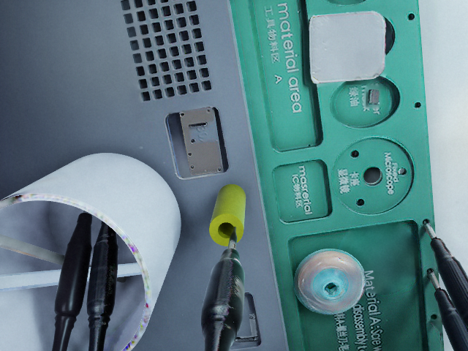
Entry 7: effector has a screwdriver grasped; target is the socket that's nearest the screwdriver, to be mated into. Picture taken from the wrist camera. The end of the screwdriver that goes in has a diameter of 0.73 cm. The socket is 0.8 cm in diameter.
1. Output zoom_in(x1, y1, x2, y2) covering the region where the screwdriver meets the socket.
zoom_in(180, 190, 280, 290)
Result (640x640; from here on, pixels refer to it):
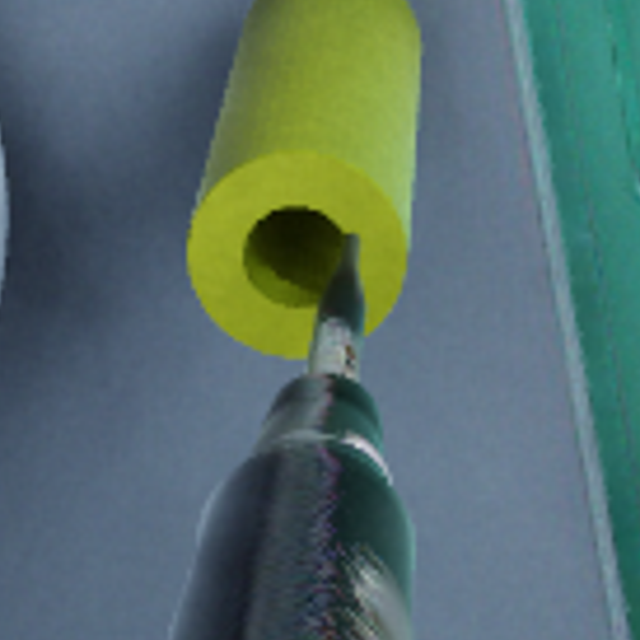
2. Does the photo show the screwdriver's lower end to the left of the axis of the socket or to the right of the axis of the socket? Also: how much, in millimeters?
Right, 3.8 mm
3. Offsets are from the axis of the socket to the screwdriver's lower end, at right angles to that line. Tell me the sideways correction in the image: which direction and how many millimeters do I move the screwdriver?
Left, 3.8 mm
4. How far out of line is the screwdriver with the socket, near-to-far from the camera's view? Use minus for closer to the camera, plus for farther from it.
-2.9 mm
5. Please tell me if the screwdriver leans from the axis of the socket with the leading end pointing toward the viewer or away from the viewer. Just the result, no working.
Away
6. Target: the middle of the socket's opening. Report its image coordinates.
(296, 257)
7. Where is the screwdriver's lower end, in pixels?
(352, 235)
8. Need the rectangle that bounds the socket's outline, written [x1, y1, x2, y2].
[242, 206, 350, 307]
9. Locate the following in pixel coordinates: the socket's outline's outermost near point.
(303, 206)
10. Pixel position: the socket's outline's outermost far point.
(289, 307)
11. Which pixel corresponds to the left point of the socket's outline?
(242, 249)
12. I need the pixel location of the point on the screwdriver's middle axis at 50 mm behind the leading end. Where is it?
(309, 527)
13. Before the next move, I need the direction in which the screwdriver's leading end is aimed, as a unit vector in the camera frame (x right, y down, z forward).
[0.05, -0.22, 0.97]
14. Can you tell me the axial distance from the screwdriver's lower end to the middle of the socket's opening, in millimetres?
1.5 mm
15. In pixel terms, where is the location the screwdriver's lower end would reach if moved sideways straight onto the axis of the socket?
(295, 264)
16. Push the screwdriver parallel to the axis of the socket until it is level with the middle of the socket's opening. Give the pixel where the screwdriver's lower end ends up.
(353, 228)
